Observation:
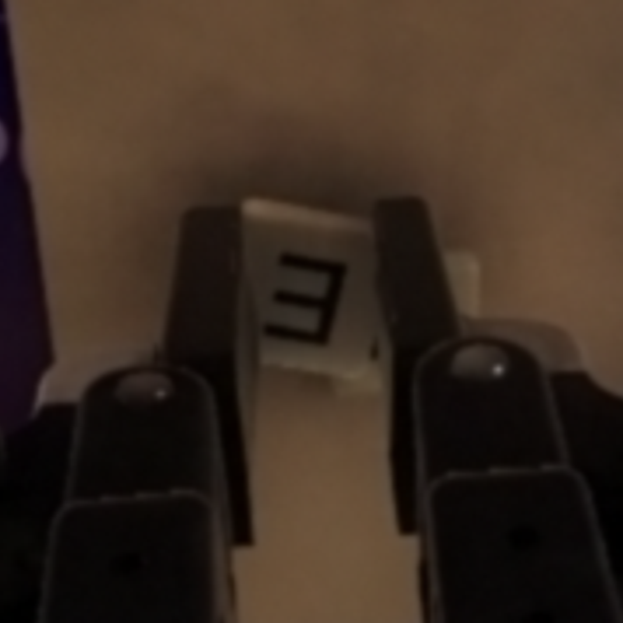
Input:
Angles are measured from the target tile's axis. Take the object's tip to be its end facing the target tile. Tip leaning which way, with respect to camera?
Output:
Away from the camera.
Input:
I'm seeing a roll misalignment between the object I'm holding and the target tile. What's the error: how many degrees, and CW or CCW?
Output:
14.8° CW
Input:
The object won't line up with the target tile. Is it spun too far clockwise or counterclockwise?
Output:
It's spun 14.8° too far clockwise.
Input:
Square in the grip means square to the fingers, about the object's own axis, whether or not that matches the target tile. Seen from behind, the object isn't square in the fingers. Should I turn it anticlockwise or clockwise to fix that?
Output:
anticlockwise
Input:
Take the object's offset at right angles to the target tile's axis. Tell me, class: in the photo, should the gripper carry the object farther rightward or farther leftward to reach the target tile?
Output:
It should carry it farther rightward.
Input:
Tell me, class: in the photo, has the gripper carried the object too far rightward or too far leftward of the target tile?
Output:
It has carried it too far leftward.
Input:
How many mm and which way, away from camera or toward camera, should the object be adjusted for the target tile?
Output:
13.4 mm away from the camera.
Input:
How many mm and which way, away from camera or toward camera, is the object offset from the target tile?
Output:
13.4 mm toward the camera.
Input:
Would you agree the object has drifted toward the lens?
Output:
Yes
